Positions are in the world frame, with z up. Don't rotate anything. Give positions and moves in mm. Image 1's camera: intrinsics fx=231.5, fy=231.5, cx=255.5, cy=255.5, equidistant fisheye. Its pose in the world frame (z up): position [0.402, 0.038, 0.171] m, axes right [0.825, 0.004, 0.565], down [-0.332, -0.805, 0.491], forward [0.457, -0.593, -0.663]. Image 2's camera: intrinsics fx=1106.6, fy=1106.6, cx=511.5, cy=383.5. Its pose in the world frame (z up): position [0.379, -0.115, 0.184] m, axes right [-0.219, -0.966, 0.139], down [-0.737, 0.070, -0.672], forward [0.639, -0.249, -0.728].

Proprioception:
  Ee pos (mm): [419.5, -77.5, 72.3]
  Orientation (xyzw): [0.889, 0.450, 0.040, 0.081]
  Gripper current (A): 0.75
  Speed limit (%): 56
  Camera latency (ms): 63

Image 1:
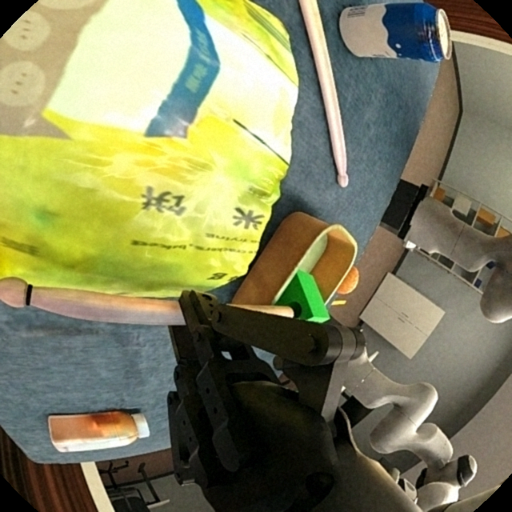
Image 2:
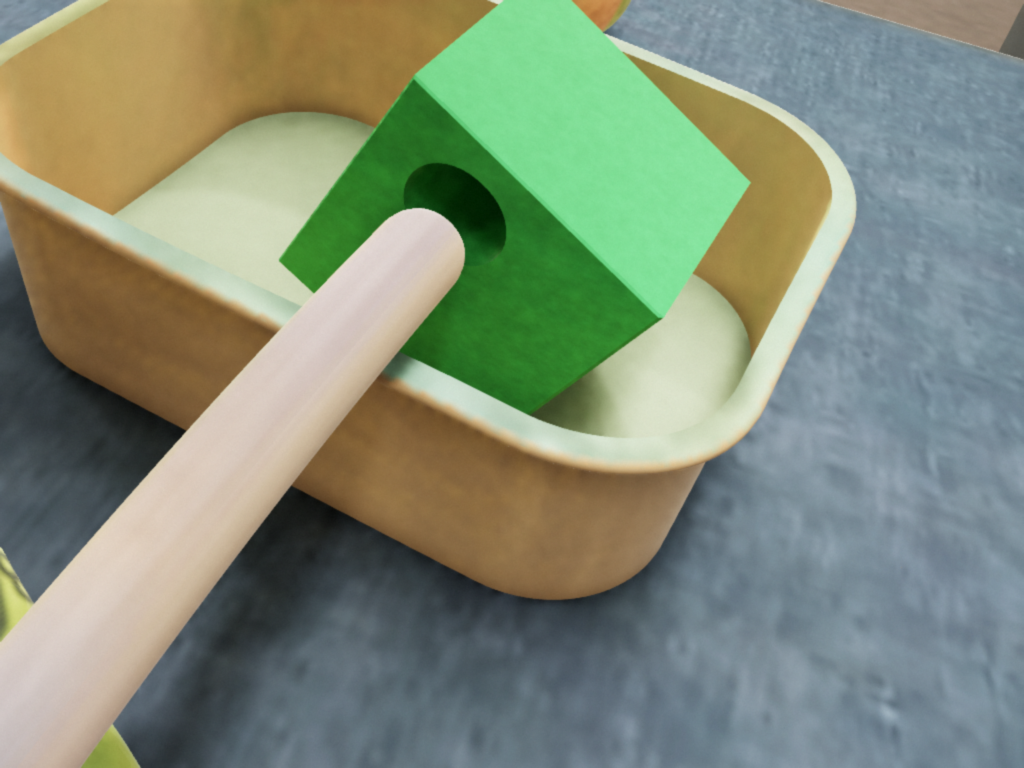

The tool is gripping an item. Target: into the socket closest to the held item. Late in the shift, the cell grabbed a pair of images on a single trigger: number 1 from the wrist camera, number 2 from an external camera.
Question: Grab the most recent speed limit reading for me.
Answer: 56%
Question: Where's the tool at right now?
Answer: [419.5, -77.5, 72.3]
